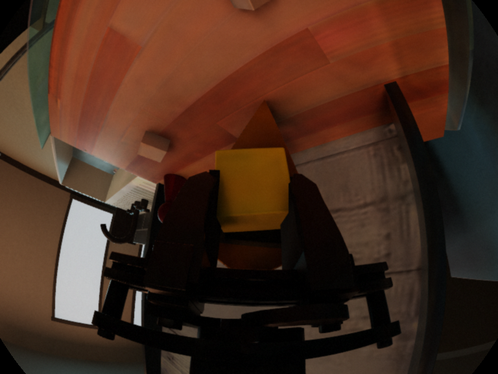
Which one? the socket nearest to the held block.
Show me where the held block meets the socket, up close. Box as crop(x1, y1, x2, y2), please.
crop(180, 160, 310, 290)
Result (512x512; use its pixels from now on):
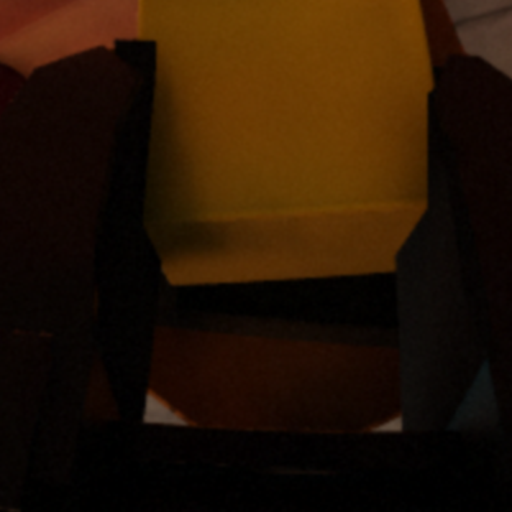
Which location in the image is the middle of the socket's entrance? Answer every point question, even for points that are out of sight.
[292, 196]
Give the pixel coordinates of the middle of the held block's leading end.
[278, 172]
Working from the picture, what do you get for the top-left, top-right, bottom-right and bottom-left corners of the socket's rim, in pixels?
[185, 75], [423, 92], [412, 329], [150, 305]
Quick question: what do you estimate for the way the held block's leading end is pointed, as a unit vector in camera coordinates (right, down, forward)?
[-0.02, 0.41, 0.91]
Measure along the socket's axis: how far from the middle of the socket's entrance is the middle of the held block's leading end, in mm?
3.6 mm
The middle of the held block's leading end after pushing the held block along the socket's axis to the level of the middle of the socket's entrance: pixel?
[279, 181]
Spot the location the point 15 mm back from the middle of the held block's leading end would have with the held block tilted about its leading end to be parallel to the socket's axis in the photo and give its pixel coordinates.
[272, 130]
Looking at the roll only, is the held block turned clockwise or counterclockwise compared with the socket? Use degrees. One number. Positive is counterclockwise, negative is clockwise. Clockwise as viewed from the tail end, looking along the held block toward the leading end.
10
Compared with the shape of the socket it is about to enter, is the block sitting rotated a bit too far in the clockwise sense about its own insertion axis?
No
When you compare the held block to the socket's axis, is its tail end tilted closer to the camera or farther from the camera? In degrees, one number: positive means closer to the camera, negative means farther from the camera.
0
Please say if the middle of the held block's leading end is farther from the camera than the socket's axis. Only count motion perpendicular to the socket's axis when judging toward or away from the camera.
yes
